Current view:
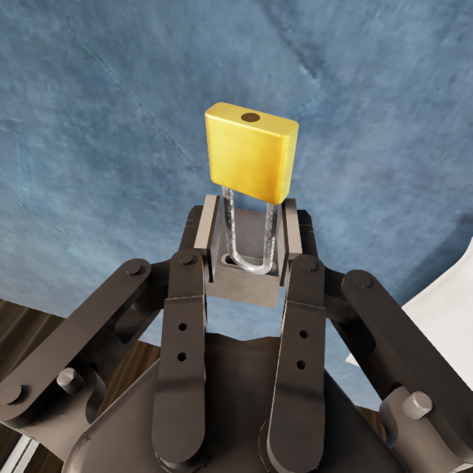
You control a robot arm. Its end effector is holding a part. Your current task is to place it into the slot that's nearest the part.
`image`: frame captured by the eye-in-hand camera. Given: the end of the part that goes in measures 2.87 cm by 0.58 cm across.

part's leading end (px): (249, 270)
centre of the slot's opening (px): (248, 262)
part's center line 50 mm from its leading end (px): (250, 211)
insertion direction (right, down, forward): [-0.01, 0.67, 0.74]
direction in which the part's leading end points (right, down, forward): [0.01, 0.66, 0.75]
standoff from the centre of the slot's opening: 2.3 mm
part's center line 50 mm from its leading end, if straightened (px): (252, 210)
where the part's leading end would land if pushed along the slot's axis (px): (248, 272)
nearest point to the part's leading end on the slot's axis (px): (248, 260)
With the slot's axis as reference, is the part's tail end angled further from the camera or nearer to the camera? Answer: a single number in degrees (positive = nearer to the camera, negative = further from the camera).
1
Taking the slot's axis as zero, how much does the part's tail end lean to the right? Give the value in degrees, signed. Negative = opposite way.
-1
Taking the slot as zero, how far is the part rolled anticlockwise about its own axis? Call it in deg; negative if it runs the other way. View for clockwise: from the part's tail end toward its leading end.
-17
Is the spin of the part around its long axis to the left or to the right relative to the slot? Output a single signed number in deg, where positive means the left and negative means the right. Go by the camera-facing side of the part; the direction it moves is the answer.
17
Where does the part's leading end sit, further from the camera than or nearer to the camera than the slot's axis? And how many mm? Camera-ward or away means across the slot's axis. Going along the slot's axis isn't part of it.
nearer, 7.7 mm
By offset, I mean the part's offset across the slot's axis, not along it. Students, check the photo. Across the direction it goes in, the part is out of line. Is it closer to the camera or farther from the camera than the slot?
Closer
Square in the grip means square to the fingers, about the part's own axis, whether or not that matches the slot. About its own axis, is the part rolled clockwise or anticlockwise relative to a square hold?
clockwise
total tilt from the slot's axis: 1°
